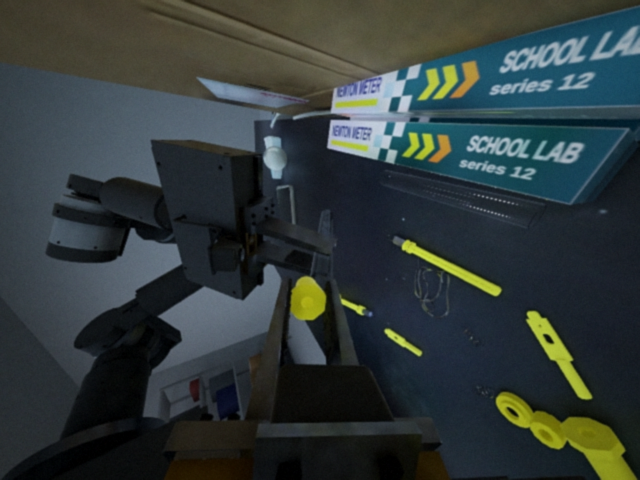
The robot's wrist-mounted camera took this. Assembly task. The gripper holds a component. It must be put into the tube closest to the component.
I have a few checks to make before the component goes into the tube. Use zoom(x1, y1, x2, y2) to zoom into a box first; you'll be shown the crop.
zoom(270, 250, 370, 350)
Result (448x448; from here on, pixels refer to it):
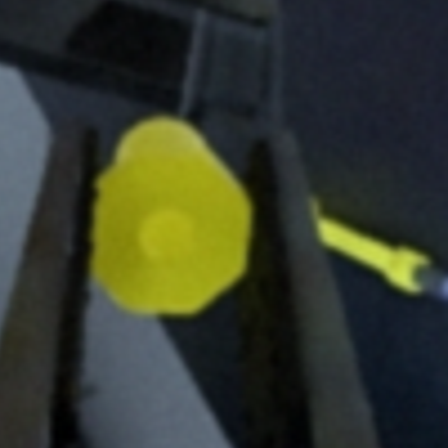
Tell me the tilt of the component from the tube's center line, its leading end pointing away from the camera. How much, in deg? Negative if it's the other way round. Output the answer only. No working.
22
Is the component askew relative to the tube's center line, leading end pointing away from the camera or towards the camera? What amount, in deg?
22° away
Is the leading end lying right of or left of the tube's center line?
left
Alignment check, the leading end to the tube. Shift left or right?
right
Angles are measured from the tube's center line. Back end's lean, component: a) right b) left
a
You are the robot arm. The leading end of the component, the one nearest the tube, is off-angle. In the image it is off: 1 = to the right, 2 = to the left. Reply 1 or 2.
2
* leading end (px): x=161, y=162
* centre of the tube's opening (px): x=228, y=142
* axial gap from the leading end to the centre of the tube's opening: 6.0 mm
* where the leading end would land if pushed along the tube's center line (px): x=166, y=139
